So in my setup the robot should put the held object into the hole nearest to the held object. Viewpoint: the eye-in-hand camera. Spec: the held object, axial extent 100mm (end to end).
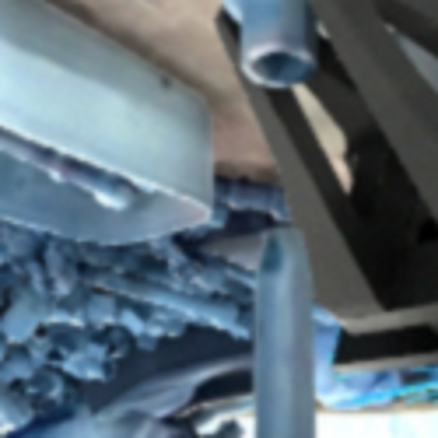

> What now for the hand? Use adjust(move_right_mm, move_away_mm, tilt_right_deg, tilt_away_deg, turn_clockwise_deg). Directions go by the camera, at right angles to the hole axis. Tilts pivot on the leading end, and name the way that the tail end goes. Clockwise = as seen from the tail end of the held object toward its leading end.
adjust(-0.4, 0.4, 0, -2, 0)
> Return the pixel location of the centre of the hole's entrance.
(279, 67)
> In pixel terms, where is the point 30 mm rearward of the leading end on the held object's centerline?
(284, 399)
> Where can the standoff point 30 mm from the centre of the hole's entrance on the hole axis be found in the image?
(281, 211)
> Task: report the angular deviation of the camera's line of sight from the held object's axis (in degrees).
73°
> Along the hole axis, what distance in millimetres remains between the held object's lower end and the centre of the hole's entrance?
34 mm
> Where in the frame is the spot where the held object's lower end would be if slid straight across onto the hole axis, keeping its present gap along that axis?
(281, 233)
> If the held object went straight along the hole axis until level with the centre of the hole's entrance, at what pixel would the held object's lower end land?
(281, 66)
